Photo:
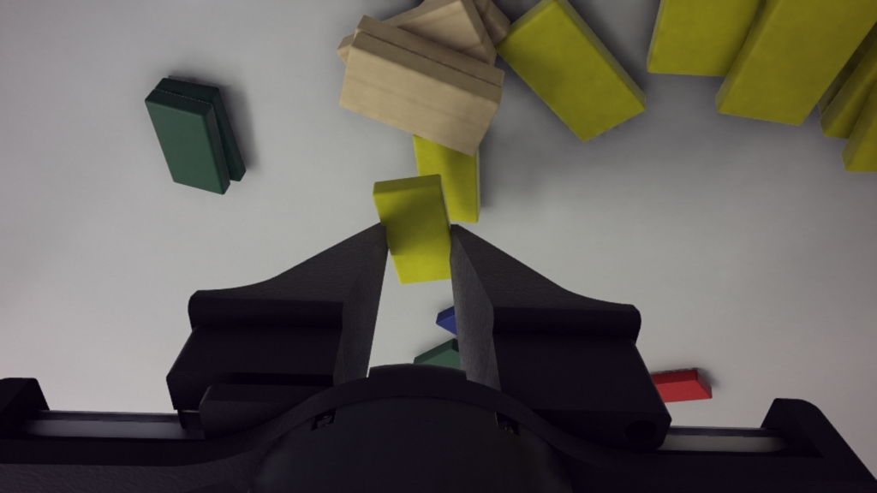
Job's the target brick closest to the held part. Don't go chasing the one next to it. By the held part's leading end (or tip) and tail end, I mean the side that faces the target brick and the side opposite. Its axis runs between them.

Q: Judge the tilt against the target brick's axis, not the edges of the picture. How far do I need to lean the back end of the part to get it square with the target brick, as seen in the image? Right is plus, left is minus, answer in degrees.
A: -10°

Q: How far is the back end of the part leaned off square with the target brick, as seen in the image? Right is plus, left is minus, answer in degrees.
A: 10°

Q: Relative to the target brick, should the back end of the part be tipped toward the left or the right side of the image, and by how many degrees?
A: Toward the left side, 10 degrees

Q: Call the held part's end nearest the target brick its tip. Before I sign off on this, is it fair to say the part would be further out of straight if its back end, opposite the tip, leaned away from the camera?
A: No

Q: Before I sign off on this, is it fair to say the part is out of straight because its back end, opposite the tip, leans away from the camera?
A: No

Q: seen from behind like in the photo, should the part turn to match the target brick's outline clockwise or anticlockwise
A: clockwise

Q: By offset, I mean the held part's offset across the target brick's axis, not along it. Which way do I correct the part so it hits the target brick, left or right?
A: right

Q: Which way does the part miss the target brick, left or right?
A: left

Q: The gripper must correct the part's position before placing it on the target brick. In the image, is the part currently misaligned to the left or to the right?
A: To the left

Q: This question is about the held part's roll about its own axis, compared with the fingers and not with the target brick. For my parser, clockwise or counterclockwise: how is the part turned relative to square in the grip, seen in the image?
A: counterclockwise
